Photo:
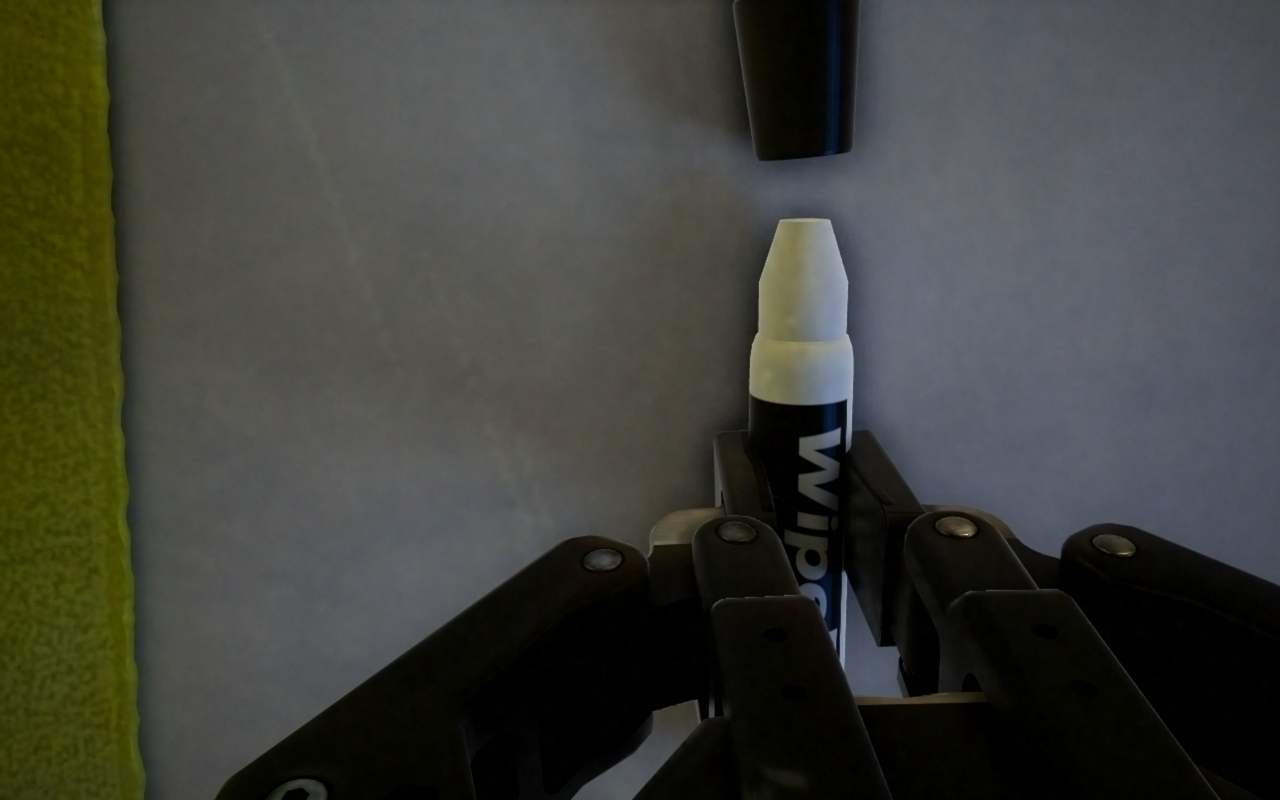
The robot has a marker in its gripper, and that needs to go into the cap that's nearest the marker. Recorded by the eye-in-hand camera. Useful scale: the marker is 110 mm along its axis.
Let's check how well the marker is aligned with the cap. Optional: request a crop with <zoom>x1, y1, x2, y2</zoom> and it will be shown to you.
<zoom>640, 130, 1050, 540</zoom>
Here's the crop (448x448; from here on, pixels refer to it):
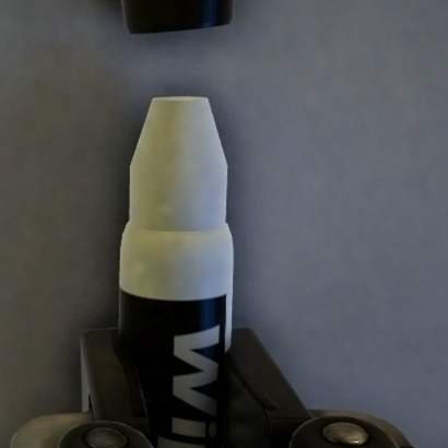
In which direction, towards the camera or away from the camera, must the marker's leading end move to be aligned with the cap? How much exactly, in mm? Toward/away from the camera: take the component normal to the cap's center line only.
Unclear from this view: probably between 5.0 mm towards and 7.0 mm away. A closer look or another angle would help.
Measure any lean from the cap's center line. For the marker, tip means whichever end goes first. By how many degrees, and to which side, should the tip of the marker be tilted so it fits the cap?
4° to the left
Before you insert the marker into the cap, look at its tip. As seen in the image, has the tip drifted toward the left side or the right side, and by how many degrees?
The right side, 4 degrees
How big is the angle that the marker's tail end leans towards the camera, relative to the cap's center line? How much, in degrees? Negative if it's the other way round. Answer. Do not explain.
3
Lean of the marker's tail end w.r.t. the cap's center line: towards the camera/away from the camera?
Towards
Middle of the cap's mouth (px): [179, 25]
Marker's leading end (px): [180, 98]
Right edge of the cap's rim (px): [231, 20]
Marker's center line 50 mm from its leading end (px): [171, 415]
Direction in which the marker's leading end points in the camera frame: [-0.02, -0.97, -0.26]
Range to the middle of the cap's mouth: 15.3 cm
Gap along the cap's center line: 10.4 mm
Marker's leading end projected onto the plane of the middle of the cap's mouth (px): [176, 25]
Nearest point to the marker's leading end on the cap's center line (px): [182, 98]
